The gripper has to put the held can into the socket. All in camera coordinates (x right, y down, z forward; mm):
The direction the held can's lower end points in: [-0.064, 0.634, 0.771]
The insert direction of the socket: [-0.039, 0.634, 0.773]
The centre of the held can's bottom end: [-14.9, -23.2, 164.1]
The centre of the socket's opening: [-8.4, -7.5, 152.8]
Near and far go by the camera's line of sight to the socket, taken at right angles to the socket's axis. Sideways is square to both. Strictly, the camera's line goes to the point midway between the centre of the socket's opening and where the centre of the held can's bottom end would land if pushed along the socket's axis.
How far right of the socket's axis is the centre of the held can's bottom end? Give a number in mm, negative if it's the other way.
-5.3

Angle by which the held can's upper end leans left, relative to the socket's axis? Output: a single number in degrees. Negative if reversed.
-1

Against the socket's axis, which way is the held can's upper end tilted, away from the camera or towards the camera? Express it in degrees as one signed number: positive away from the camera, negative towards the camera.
0

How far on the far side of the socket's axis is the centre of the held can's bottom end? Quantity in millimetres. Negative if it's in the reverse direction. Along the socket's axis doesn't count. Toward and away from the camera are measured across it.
19.7
